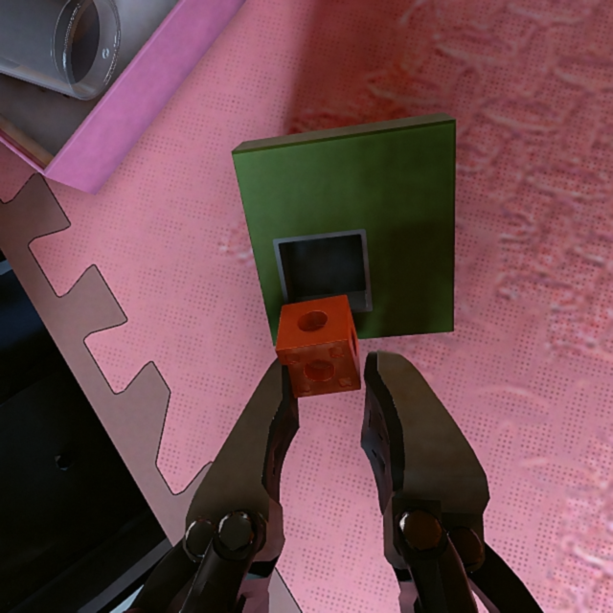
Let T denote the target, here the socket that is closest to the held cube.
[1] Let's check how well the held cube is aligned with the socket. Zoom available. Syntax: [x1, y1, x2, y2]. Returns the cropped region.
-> [190, 180, 450, 440]
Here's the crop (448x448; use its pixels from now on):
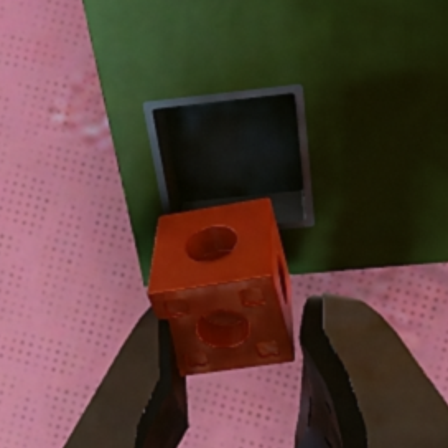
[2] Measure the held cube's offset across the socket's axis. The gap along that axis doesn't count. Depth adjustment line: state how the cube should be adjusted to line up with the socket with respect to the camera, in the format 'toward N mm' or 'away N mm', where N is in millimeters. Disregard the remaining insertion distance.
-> toward 14.5 mm
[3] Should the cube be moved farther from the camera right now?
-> No
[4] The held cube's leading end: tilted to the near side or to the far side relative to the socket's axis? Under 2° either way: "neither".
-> near side
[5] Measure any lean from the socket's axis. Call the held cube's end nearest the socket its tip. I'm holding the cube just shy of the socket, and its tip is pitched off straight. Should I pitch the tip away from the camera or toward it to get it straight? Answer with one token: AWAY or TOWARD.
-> AWAY
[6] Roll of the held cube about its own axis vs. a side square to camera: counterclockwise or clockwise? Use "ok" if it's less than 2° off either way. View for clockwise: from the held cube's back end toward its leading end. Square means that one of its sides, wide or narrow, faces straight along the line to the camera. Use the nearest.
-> counterclockwise
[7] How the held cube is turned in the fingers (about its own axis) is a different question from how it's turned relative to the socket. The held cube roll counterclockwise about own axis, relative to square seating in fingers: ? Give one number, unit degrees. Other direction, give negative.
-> 9
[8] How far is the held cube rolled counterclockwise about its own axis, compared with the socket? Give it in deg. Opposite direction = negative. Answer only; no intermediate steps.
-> 6
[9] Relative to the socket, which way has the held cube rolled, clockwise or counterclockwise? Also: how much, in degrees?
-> counterclockwise, 6°
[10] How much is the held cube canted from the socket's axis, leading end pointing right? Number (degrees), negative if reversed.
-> -2
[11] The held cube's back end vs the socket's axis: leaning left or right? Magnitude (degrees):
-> right, 2°
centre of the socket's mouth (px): [231, 166]
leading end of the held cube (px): [226, 248]
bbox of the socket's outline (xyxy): [151, 92, 306, 232]
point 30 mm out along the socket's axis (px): [223, 257]
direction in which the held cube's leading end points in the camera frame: [0.05, -0.62, 0.78]
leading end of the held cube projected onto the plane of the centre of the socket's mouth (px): [227, 238]
